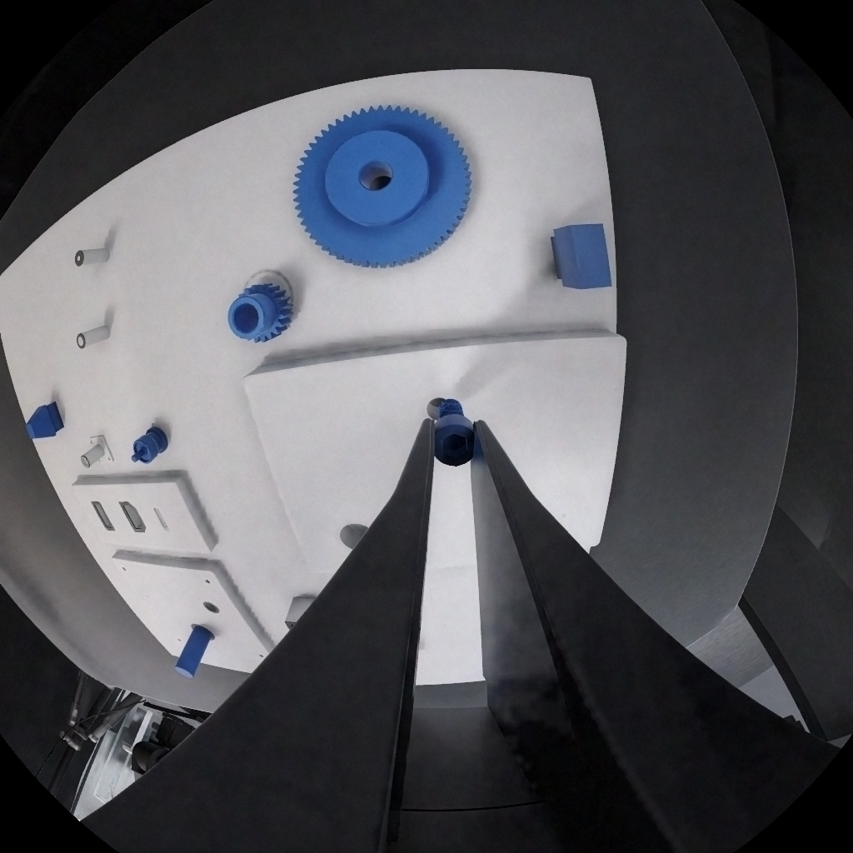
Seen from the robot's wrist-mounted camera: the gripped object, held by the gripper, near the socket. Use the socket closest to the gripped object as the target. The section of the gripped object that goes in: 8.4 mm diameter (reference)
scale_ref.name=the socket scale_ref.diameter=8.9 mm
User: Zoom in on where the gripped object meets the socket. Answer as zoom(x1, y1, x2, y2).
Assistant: zoom(390, 370, 490, 470)
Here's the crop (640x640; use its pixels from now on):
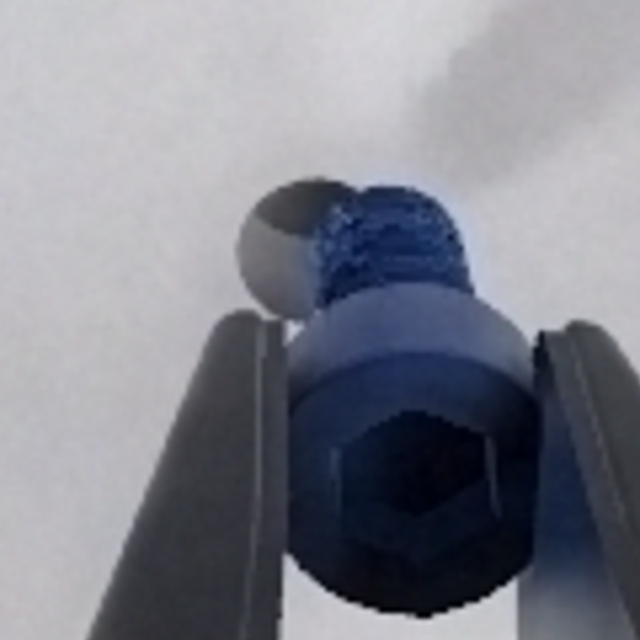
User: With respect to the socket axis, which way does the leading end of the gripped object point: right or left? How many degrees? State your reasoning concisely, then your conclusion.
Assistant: Leading end at x=385, y=254
20 mm back along its center line: x=403, y=410
If it were straight, that would be at x=410, y=417
The difference has a component of 6.0 px left
At about 21.88 px/mm, that's 6.0 / 21.88 = 0.3 mm
Its tail end leans asin(0.3 / 20) = 1° that way, so its leading end points right
Final answer: right, 1°
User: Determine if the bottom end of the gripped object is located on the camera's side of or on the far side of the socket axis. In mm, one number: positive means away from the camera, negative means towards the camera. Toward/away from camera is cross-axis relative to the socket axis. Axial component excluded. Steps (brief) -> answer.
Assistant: Leading end at x=385, y=254, socket at x=316, y=253
Gap along the axis ≈ 9.0 mm
Pushed straight in, it lands at x=377, y=195
Its miss has a component of 51.1 px towards the camera
Scale that way ≈ 16.22 px/mm
Offset = 51.1 / 16.22 = 3.2 mm
Final answer: -3.2
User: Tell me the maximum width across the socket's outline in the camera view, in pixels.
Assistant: 156 px
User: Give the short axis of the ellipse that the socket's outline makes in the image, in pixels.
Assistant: 143 px
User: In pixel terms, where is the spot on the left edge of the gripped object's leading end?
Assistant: x=307, y=262
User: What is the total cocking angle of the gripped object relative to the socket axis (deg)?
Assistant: 1°
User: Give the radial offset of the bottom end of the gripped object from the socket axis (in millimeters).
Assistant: 5.0 mm
